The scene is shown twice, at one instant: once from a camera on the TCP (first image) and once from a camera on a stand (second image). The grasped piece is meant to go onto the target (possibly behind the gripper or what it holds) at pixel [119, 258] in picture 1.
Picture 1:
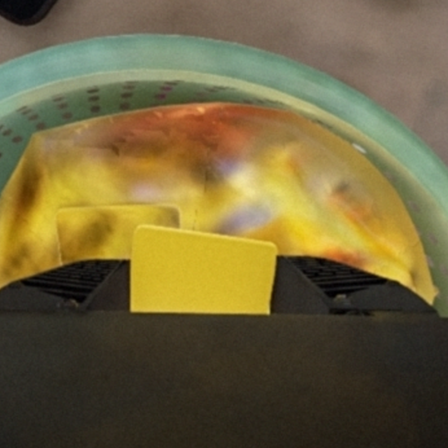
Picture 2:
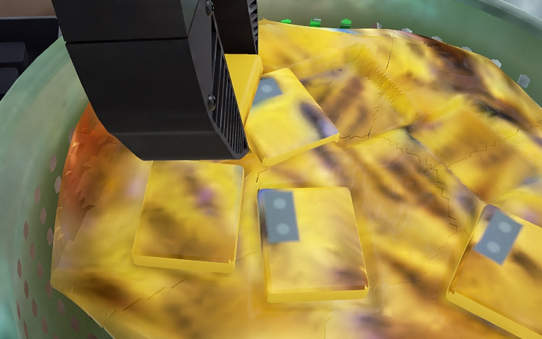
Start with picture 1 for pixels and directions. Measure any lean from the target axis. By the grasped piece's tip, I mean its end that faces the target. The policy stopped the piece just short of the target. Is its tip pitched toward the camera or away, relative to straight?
Its tip is pitched away from the camera.
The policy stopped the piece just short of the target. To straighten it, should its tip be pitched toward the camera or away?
Its tip should be pitched toward the camera.
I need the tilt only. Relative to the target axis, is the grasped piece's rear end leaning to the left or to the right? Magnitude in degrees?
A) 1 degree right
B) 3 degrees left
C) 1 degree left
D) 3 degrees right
B
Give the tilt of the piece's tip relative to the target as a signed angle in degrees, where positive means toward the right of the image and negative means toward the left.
+3°
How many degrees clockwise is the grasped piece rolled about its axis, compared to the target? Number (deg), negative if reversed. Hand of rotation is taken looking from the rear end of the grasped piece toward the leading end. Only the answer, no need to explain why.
9
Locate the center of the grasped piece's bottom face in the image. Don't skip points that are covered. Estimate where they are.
(199, 287)
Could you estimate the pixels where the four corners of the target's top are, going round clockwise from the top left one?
(53, 214), (179, 209), (183, 301), (65, 304)
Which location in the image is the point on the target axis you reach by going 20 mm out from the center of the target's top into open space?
(109, 286)
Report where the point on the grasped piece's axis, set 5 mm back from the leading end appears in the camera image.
(199, 291)
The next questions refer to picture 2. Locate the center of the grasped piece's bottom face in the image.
(205, 109)
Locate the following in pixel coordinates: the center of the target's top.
(191, 206)
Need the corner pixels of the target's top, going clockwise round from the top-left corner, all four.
(152, 155), (245, 164), (234, 264), (130, 255)
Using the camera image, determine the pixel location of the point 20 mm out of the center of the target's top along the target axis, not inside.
(190, 168)
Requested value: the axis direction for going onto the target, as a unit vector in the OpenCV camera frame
[-0.08, 0.62, 0.78]
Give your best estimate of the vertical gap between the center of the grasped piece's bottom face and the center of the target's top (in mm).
19.1 mm
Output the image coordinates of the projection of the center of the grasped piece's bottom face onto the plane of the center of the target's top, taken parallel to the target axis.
(205, 147)
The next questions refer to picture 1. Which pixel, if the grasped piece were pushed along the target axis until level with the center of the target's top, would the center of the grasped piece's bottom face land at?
(200, 260)
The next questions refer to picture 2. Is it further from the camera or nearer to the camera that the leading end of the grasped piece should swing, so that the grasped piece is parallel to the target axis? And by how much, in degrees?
Further, 2 degrees
